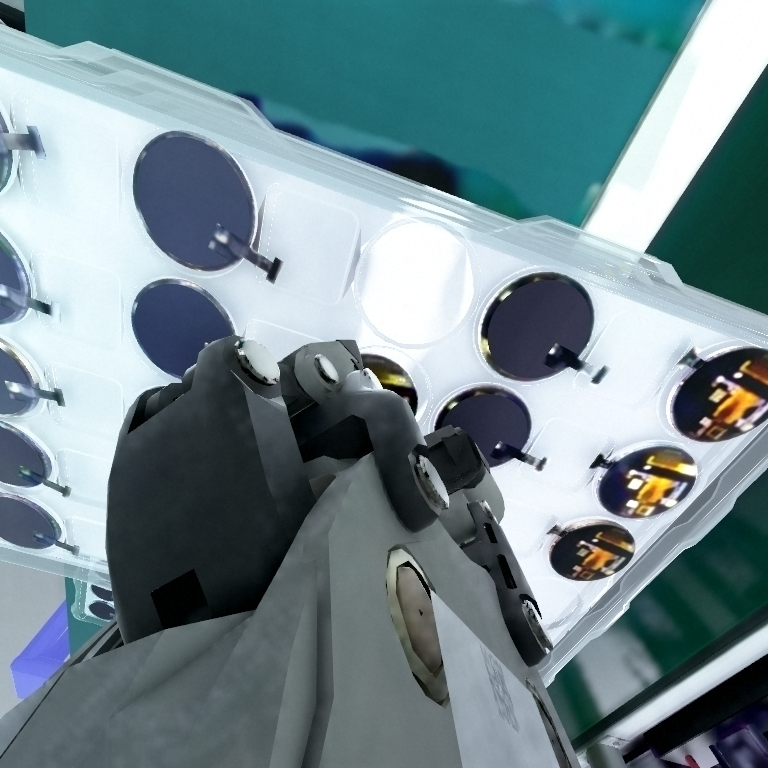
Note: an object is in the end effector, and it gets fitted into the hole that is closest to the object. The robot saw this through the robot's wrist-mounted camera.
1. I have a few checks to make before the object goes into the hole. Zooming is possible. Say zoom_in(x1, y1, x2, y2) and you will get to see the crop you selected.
zoom_in(270, 300, 490, 520)
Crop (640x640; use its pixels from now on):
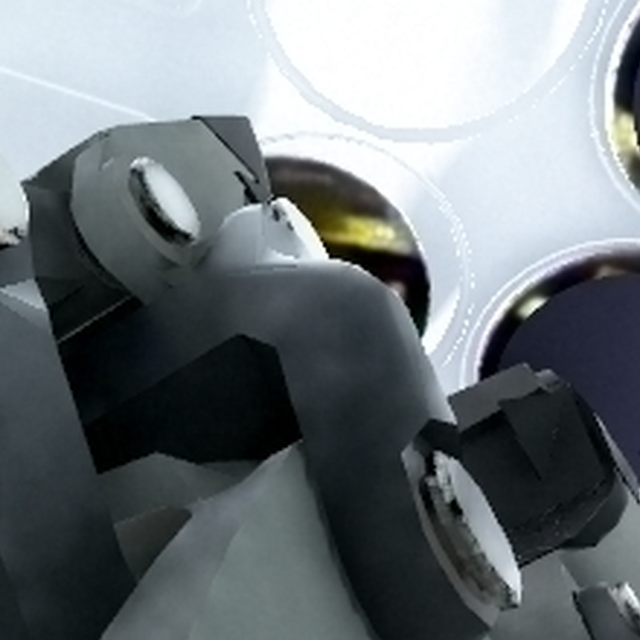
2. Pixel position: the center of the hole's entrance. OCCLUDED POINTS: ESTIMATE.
(313, 286)
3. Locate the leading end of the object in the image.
(278, 295)
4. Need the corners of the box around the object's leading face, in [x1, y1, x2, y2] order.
[128, 149, 429, 423]
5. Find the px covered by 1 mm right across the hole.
6.3
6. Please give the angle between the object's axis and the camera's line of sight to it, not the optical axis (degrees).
25°
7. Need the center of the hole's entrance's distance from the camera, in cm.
13.7 cm
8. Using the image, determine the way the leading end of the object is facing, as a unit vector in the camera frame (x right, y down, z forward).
[-0.01, -0.37, 0.93]
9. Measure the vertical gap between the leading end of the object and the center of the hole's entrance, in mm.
5.7 mm
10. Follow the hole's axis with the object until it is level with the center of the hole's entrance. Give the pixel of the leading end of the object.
(282, 279)
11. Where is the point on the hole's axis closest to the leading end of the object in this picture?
(310, 302)
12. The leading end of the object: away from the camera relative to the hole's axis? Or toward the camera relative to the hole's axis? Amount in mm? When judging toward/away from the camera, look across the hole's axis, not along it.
toward, 0.1 mm
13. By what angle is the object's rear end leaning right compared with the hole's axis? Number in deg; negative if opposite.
3
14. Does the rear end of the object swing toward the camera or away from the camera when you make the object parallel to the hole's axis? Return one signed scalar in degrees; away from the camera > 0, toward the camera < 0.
1
